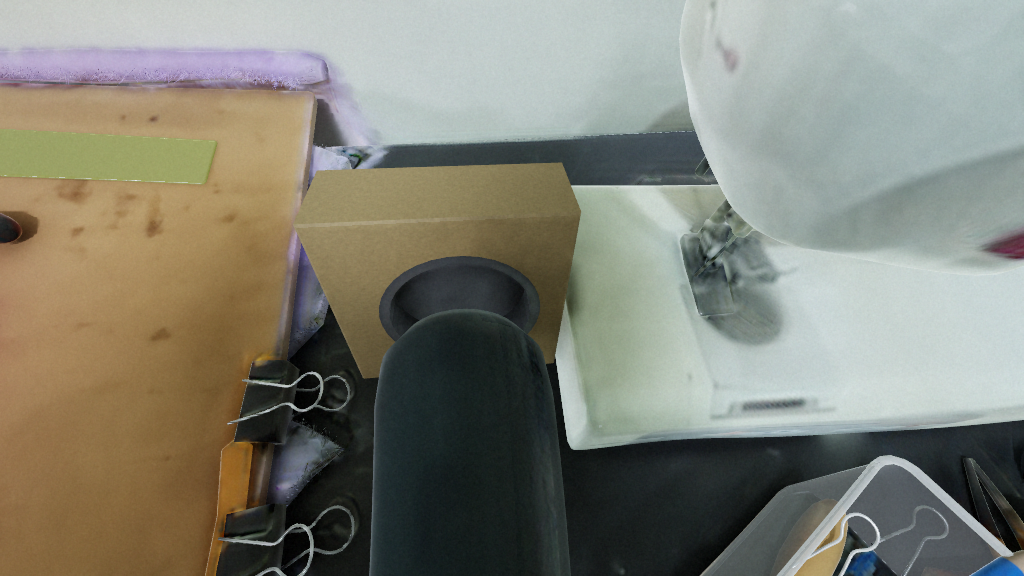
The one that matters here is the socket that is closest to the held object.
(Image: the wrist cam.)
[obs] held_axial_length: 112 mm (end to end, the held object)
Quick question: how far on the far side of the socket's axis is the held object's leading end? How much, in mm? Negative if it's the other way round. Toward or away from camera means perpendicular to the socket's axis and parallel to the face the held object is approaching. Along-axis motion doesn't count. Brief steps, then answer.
Leading end at (463, 346), socket at (461, 315)
Gap along the axis ≈ 19.0 mm
Pushed straight in, it lands at (462, 304)
Its miss has a component of 11.1 px closer to the camera
Scale that way ≈ 1.76 px/mm
Offset = 11.1 / 1.76 = 6.3 mm
=> -6.3

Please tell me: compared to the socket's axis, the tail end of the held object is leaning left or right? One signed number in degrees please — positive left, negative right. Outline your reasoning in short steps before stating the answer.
Leading end at (463, 346)
50 mm back along its center line: (467, 511)
If it were straight, that would be at (469, 510)
The difference has a component of 2.2 px left
At about 4.06 px/mm, that's 2.2 / 4.06 = 0.5 mm
Its tail end leans asin(0.5 / 50) = 1° that way, so its leading end points right
=> 1
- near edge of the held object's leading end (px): (462, 305)
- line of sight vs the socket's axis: 50 deg
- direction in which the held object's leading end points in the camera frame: [-0.10, -0.72, 0.69]
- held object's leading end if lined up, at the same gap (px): (462, 357)
